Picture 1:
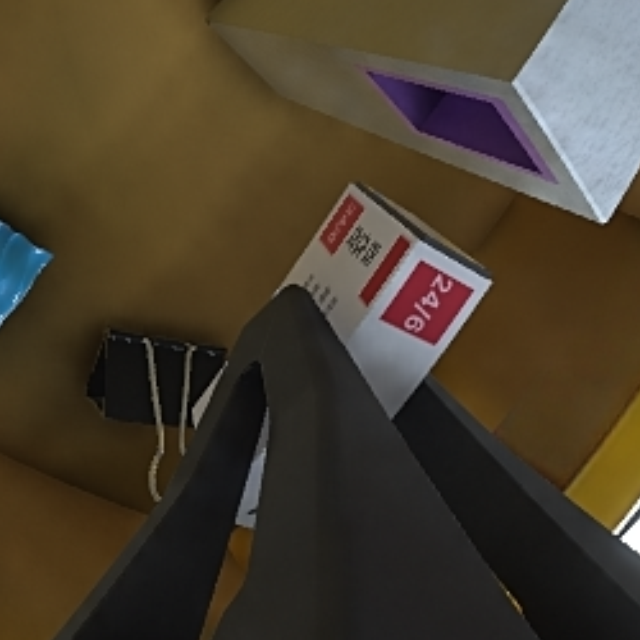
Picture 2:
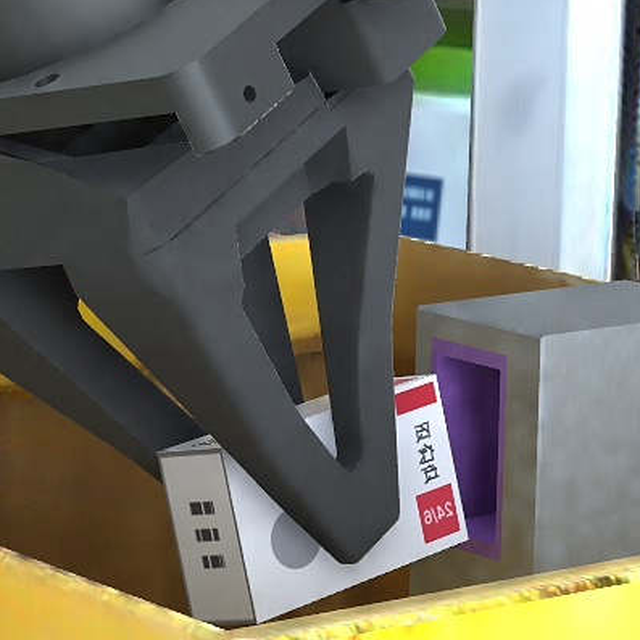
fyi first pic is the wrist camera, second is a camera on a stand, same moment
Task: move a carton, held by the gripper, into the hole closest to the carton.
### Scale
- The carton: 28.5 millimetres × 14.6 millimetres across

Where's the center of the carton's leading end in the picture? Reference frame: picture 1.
x=419, y=222
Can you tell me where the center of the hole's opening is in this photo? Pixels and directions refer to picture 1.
x=448, y=119
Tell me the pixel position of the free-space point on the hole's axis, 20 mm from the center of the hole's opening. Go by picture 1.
x=369, y=220
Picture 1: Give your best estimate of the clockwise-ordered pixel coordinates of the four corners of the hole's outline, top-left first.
x=364, y=70, x=491, y=102, x=543, y=175, x=417, y=130
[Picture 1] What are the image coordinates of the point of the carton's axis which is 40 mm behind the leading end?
x=278, y=417
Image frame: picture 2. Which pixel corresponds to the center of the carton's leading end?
x=423, y=457
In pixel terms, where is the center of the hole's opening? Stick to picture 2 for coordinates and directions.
x=465, y=448
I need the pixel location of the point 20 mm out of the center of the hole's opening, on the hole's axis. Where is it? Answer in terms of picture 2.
x=376, y=463
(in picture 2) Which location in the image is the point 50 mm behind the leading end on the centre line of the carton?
x=222, y=531
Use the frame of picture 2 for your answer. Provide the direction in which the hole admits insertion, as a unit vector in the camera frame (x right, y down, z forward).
[0.76, -0.10, 0.64]
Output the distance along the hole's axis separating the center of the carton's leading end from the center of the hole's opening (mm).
15.3 mm
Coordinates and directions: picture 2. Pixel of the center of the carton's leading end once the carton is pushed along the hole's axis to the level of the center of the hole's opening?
x=491, y=446
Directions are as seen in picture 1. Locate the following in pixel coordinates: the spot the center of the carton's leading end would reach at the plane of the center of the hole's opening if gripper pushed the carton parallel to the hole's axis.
x=475, y=147
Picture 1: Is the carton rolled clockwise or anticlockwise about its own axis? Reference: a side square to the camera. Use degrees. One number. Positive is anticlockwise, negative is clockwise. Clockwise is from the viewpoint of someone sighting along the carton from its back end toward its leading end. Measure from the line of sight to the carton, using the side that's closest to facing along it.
-31
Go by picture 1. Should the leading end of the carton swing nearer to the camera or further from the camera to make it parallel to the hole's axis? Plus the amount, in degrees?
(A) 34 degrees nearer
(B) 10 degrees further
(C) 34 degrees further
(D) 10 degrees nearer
B
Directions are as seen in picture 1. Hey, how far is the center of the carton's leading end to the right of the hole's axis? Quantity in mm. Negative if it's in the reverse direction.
6.1
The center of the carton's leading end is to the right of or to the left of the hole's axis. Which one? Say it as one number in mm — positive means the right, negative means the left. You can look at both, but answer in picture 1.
6.1
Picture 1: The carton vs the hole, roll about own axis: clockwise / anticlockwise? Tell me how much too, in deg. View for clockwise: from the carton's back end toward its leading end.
Anticlockwise, 12 degrees
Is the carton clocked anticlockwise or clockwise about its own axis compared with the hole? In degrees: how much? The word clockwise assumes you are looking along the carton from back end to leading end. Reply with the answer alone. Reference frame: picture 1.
Anticlockwise, 12 degrees
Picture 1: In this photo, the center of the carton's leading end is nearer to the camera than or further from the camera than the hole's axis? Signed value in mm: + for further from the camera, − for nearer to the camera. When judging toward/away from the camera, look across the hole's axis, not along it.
3.3
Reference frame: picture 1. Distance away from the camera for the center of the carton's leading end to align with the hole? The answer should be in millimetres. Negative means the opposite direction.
-3.3
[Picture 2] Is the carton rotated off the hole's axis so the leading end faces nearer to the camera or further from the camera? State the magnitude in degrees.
Further, 8 degrees
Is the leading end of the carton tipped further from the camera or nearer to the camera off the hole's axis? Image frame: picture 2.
Further
